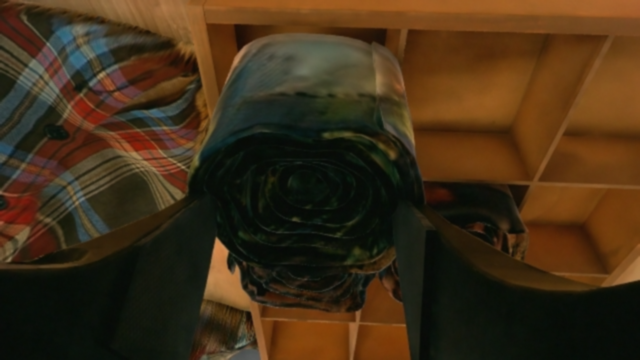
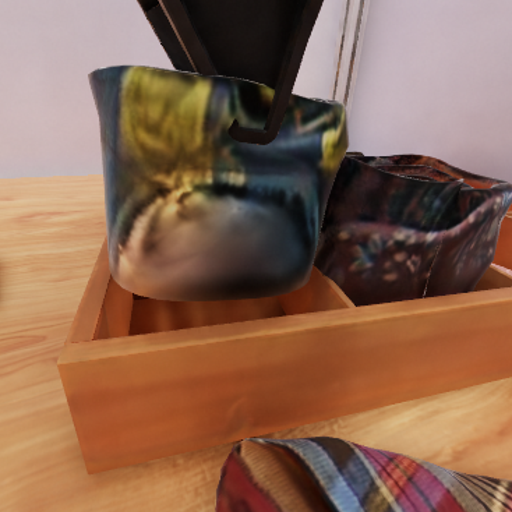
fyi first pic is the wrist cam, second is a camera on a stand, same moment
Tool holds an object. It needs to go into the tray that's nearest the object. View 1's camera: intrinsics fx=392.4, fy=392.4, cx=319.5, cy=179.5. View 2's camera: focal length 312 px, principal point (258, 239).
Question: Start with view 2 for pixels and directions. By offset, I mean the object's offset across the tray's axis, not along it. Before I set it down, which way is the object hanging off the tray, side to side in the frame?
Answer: Left

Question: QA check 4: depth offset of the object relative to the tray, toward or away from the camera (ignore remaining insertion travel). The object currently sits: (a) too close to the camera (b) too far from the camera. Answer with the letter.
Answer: b

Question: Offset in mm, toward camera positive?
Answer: -5.6 mm

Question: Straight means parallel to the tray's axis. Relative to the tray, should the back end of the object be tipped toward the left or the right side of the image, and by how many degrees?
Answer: Toward the left side, 4 degrees
